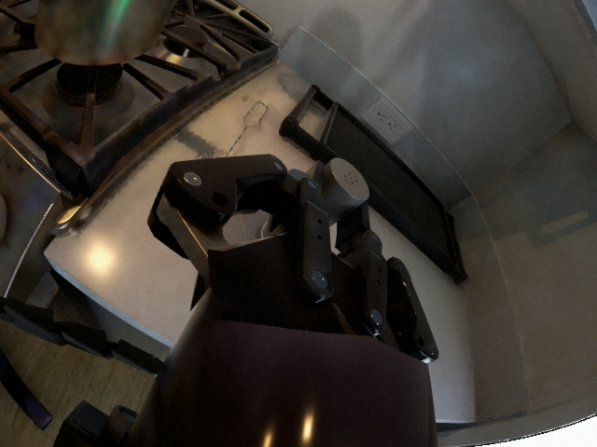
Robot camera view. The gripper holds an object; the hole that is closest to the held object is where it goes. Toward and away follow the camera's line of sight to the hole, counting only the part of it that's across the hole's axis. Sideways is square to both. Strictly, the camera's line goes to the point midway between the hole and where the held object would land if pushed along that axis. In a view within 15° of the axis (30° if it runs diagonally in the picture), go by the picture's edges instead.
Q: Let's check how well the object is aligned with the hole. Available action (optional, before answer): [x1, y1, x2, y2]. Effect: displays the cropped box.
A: [210, 140, 370, 300]
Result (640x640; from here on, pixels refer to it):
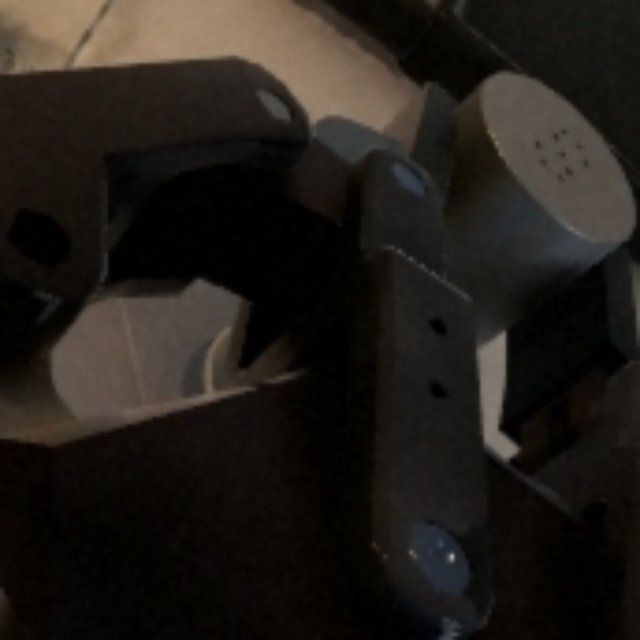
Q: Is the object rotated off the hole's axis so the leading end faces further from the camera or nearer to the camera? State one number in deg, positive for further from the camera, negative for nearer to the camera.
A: -1
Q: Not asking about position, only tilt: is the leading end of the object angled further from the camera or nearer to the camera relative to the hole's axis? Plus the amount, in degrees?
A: 1 degree nearer
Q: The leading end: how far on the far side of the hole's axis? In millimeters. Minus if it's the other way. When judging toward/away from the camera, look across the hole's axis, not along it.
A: -3.2
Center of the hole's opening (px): x=259, y=410
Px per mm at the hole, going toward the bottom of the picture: 4.9
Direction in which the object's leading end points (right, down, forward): [-0.58, 0.49, 0.65]
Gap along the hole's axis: 9.5 mm
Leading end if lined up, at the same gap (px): x=283, y=389
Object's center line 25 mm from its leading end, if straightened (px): x=349, y=336
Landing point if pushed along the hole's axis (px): x=251, y=418
